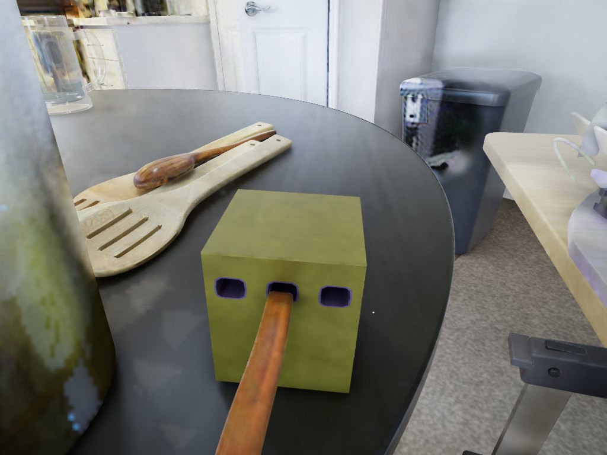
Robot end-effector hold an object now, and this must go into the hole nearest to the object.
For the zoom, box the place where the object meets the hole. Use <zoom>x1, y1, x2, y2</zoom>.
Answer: <zoom>220, 250, 350, 380</zoom>
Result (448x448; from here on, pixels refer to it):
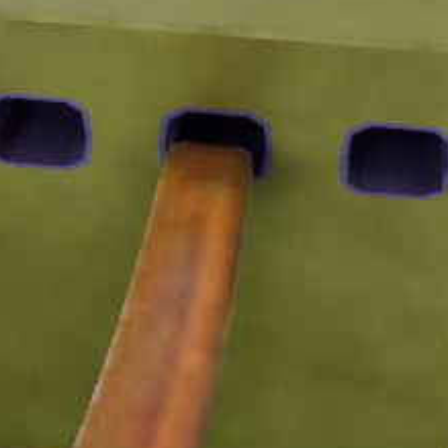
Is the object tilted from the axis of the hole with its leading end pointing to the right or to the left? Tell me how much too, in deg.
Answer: 1 degree right
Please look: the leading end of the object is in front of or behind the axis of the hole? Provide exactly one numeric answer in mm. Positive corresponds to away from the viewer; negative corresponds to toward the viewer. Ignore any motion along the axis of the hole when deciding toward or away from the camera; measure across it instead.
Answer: 2.1
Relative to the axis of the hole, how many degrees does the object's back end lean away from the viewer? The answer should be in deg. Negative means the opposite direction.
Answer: -7
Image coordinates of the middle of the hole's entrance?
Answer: (215, 147)
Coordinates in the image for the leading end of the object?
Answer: (210, 165)
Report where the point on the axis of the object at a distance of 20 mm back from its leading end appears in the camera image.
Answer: (180, 281)
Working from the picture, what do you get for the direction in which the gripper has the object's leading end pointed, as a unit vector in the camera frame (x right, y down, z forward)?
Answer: [0.08, -0.37, 0.93]
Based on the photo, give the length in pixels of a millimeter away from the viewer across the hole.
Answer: 7.3
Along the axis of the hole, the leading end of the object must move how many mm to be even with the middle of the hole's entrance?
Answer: 0.6 mm
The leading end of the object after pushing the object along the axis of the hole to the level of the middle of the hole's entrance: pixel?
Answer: (211, 161)
